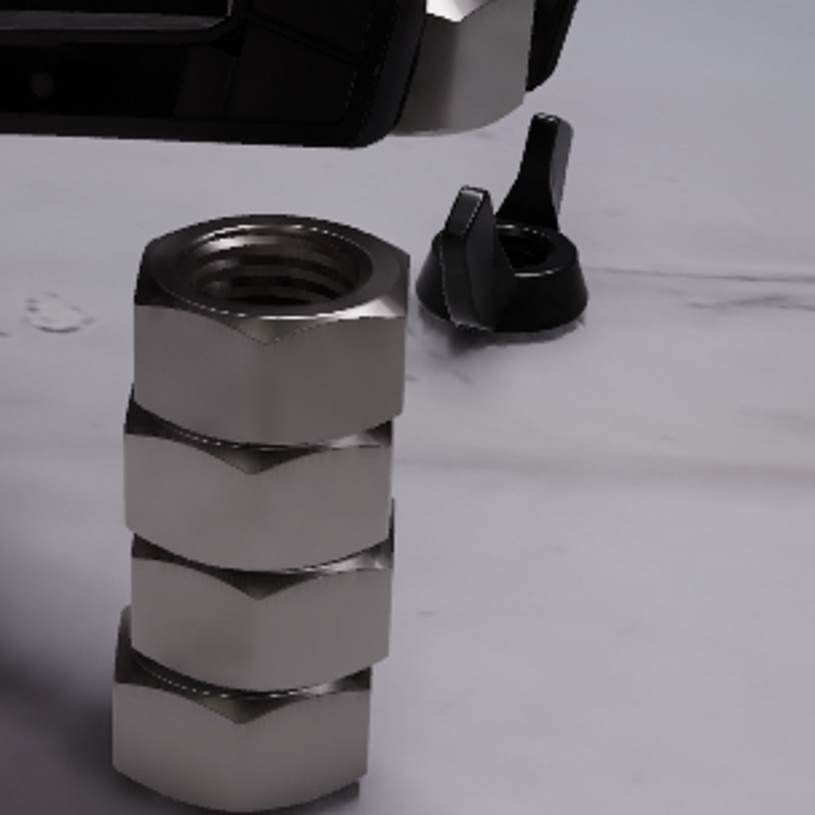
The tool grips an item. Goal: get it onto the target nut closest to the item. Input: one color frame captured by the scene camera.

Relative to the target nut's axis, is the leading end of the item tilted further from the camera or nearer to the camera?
nearer

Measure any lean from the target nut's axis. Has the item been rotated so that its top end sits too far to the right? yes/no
yes

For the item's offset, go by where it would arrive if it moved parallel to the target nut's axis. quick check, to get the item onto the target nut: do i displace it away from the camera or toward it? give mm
toward the camera, 11.6 mm

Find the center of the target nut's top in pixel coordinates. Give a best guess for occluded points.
(278, 263)

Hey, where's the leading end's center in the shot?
(372, 101)

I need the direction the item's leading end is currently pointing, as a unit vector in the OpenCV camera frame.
[-0.11, 0.91, 0.40]

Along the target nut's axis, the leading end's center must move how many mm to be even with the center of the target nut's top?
10.9 mm

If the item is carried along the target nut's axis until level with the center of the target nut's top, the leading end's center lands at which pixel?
(367, 214)

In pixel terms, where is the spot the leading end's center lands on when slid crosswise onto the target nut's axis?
(281, 146)
